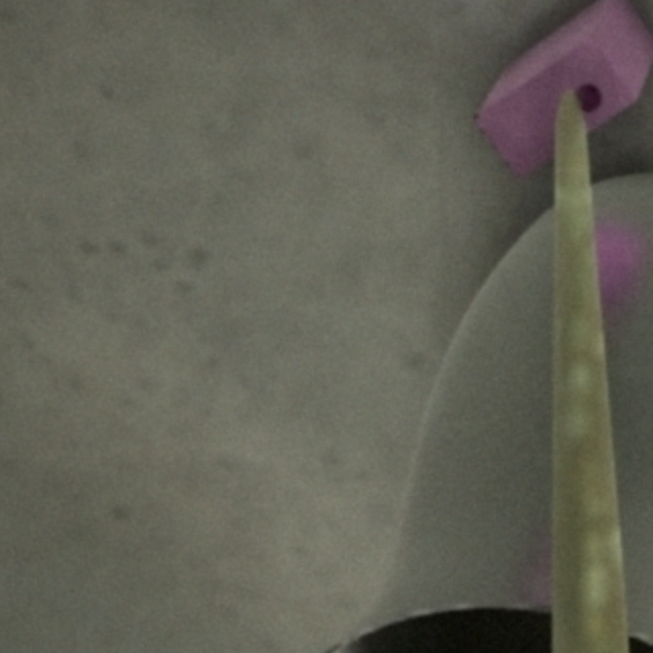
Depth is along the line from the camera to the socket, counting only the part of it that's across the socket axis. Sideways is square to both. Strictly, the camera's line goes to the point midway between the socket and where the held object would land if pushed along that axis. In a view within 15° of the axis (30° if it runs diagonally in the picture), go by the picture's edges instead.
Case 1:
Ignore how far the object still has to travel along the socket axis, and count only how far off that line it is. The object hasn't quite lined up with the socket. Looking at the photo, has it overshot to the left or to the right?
It has overshot to the left.
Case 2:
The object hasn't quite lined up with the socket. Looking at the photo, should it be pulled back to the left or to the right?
It should be pulled back to the right.
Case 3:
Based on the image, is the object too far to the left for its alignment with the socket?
Yes
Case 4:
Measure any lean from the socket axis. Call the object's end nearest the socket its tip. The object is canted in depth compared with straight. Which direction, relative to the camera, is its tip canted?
Away from the camera
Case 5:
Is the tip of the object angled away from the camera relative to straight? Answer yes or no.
yes
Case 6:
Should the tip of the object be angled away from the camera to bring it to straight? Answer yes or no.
no
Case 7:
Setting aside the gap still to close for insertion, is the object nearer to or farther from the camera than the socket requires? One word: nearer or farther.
nearer
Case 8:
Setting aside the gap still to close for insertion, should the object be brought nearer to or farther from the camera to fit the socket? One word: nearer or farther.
farther
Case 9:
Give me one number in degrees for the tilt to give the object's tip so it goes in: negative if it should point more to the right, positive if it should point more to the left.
-9°
